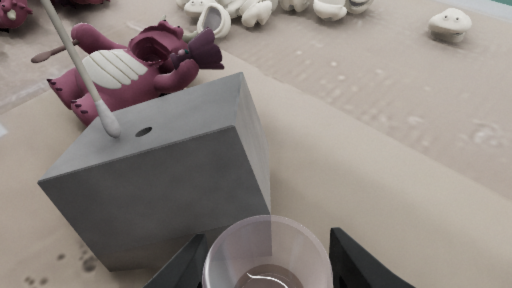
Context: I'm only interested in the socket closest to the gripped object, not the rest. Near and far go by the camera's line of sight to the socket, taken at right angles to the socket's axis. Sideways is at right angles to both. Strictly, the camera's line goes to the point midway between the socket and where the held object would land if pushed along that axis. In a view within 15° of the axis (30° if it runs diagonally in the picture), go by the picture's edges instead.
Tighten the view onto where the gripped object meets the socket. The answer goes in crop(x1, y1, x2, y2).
crop(60, 70, 180, 190)
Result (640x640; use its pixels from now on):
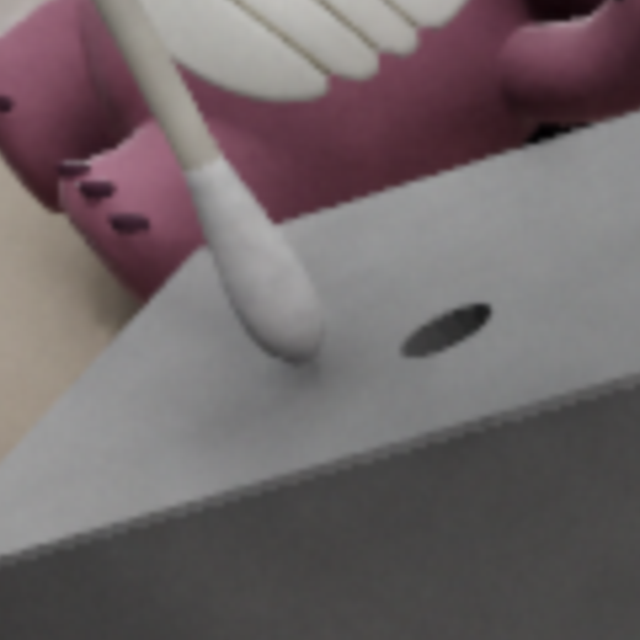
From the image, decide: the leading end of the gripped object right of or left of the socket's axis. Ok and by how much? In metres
Left, 0.0084 m
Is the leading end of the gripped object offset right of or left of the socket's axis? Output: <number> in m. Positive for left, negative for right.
0.0084
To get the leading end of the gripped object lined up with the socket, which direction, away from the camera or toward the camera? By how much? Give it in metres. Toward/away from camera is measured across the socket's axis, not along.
Toward, 0.0060 m
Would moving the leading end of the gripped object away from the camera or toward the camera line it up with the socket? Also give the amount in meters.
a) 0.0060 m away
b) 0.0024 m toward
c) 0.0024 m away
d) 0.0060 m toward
d
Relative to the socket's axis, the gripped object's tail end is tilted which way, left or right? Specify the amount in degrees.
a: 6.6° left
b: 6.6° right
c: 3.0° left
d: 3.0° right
d
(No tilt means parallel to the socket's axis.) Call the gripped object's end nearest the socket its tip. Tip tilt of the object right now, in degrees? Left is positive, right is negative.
+3.0°
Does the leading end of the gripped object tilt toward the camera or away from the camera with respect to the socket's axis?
Toward
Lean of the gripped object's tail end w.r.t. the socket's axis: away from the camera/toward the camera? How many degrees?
Away, 5.9°
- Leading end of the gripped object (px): (307, 362)
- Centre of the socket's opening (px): (446, 330)
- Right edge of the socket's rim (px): (491, 307)
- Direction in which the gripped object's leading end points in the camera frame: [0.31, 0.87, 0.38]
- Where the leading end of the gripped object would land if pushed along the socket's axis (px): (309, 365)
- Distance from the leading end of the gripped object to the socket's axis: 0.0103 m
